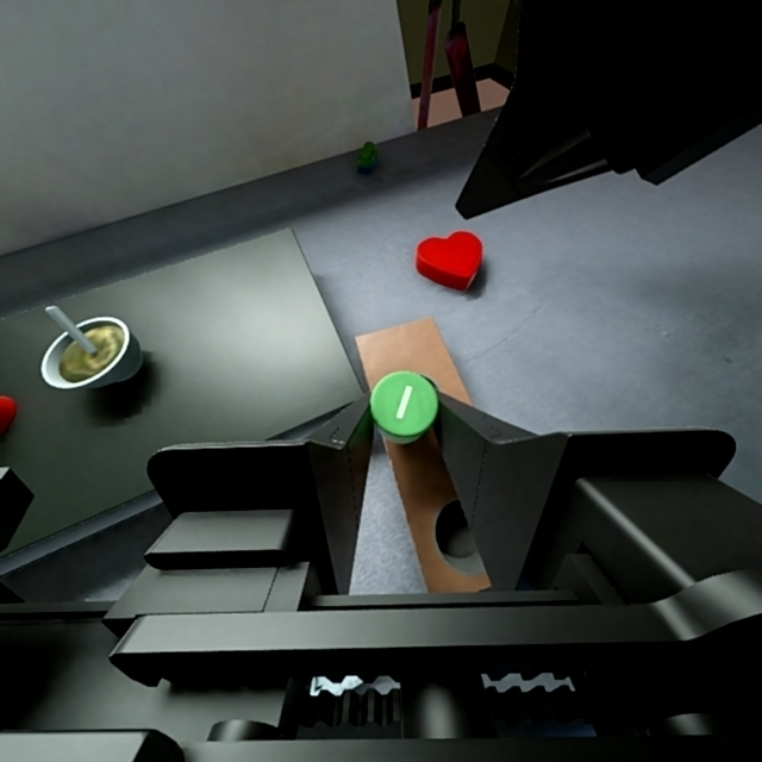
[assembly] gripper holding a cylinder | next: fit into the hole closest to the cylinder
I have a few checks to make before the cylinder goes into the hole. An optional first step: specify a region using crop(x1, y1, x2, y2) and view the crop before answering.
crop(300, 330, 490, 520)
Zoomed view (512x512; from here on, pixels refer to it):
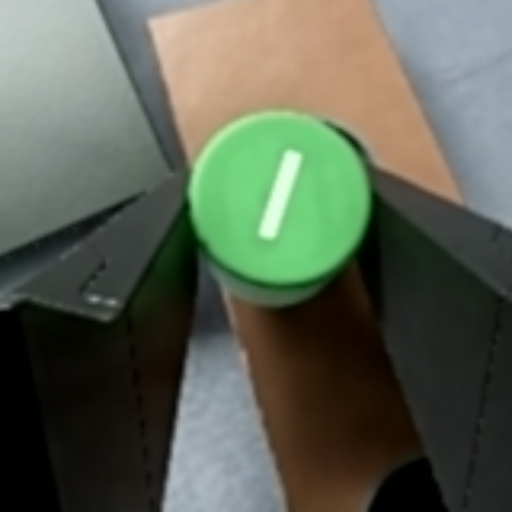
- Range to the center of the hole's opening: 13.4 cm
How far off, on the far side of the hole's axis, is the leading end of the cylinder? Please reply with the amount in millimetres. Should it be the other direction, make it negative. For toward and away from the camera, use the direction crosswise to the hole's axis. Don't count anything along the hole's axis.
-16
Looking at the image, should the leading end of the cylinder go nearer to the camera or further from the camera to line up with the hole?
Further
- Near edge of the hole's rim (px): (292, 243)
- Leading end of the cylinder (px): (271, 232)
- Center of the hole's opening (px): (311, 181)
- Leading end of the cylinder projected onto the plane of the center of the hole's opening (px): (269, 242)
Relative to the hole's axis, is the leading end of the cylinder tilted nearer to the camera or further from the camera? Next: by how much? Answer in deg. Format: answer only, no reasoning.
Further, 1 degree
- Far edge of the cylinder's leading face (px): (291, 167)
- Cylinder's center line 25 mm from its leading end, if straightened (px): (279, 197)
